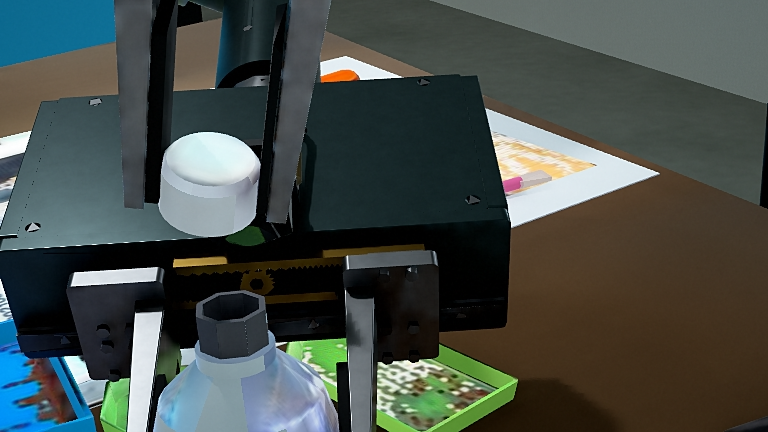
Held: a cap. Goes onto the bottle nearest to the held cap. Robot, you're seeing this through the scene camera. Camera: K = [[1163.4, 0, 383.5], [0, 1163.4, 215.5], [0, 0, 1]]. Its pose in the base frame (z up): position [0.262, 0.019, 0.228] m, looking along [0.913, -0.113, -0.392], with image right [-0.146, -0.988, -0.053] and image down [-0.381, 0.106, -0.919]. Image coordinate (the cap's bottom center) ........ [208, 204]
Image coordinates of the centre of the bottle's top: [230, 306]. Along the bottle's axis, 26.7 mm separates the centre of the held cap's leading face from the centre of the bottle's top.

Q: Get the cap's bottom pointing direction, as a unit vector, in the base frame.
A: [0.31, 0.15, -0.94]

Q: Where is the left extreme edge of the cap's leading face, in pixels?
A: [158, 204]

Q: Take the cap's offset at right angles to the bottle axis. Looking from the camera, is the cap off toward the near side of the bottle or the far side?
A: Near side

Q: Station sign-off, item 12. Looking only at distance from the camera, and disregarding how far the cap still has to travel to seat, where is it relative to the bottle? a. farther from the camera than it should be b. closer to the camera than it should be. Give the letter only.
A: b

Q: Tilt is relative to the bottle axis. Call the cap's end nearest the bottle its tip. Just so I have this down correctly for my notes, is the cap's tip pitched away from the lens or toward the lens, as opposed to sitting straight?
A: Away

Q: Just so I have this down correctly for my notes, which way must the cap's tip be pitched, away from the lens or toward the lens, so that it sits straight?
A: Toward

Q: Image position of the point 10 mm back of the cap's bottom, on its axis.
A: [210, 169]

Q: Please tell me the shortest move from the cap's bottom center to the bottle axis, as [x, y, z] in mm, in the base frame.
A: [1.3, -2.2, 0.0]

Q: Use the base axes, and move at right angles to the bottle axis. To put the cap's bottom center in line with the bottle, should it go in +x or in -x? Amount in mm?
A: +x, 1 mm

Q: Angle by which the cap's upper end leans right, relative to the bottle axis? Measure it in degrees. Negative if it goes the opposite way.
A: 8

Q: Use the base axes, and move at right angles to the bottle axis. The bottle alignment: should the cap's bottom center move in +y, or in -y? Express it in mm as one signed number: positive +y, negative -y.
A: -2
